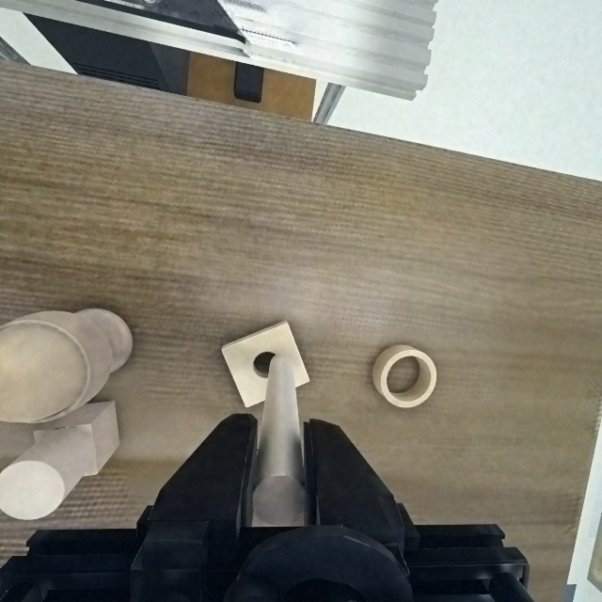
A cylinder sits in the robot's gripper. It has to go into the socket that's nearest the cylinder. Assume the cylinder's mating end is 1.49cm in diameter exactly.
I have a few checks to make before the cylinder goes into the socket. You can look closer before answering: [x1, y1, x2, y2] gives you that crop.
[240, 320, 340, 420]
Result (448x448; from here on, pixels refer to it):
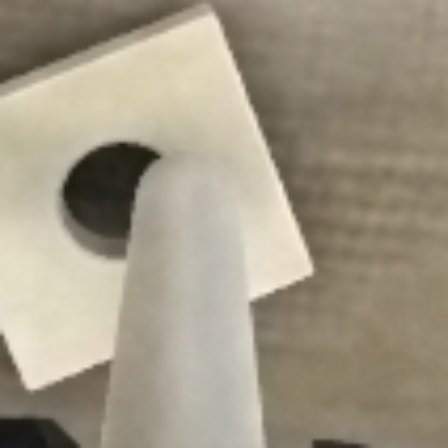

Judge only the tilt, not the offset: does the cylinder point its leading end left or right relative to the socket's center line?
right

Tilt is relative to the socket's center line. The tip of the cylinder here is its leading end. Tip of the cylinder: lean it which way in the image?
Left

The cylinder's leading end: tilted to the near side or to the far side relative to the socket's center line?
far side

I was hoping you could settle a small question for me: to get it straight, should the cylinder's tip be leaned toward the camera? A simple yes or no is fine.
Yes

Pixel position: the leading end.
(187, 199)

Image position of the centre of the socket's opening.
(121, 201)

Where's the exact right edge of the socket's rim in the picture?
(180, 187)

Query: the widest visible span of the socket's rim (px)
121

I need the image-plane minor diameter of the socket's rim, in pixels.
114

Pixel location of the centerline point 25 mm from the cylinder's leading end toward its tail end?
(188, 258)

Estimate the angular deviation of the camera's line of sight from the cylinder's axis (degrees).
17

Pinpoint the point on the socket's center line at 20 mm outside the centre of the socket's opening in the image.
(127, 248)

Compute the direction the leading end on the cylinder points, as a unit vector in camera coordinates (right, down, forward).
[-0.07, -0.09, 0.99]

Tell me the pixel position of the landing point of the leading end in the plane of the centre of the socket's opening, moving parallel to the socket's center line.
(185, 194)

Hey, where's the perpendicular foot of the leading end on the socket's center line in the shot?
(121, 206)
